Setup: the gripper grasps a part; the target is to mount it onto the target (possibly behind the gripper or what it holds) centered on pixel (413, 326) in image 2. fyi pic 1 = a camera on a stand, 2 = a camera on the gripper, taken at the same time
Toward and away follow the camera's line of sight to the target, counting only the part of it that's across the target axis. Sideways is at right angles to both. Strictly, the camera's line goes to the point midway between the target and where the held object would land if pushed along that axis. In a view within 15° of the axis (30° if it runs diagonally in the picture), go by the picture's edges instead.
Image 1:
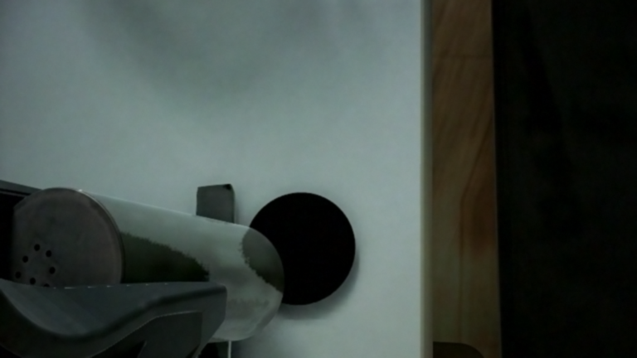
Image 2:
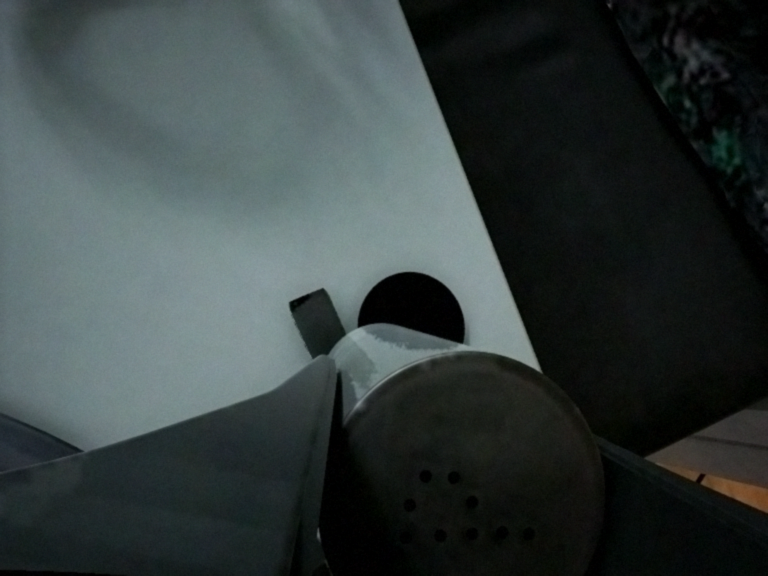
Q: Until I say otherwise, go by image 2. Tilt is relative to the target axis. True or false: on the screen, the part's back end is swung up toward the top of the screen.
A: False
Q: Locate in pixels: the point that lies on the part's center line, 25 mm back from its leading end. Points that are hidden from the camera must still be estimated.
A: (395, 402)
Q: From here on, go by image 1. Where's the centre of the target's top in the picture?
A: (298, 247)
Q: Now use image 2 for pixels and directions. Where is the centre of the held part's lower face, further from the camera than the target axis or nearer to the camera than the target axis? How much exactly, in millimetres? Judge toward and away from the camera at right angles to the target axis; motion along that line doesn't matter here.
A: 13.9 mm nearer
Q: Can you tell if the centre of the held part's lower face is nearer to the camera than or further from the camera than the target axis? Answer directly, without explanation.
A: nearer
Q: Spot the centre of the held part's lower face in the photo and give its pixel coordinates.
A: (381, 384)
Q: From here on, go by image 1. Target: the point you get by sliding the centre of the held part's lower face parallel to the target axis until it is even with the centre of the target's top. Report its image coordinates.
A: (240, 285)
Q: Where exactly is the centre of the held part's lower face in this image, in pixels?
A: (230, 282)
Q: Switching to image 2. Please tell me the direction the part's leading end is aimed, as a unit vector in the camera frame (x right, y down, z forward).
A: [-0.12, 0.03, 0.99]
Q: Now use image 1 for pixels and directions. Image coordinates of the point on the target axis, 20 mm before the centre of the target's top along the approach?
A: (282, 236)
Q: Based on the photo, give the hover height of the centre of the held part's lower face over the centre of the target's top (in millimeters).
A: 9.4
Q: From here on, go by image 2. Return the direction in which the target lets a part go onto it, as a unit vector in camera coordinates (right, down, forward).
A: [-0.24, 0.16, 0.96]
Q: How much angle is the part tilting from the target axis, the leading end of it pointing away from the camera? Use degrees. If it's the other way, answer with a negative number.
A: 8
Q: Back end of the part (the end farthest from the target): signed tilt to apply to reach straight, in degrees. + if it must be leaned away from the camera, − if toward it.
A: 8°
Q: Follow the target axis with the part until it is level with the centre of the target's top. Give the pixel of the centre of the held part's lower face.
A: (373, 383)
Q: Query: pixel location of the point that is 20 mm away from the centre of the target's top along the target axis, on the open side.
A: (436, 319)
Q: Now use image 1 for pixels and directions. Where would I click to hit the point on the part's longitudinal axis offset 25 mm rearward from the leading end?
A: (187, 279)
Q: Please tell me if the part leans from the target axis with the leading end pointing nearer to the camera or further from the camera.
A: nearer
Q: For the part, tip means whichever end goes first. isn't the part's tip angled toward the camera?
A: yes
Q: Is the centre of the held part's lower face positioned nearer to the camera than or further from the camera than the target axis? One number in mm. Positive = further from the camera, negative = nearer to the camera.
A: 9.7
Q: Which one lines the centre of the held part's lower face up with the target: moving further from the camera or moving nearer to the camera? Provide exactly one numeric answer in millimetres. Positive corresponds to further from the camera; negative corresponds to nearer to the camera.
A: -9.7
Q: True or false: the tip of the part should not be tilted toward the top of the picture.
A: True
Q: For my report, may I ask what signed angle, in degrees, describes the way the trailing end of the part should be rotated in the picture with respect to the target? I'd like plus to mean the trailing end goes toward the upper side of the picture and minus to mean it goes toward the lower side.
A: +9°
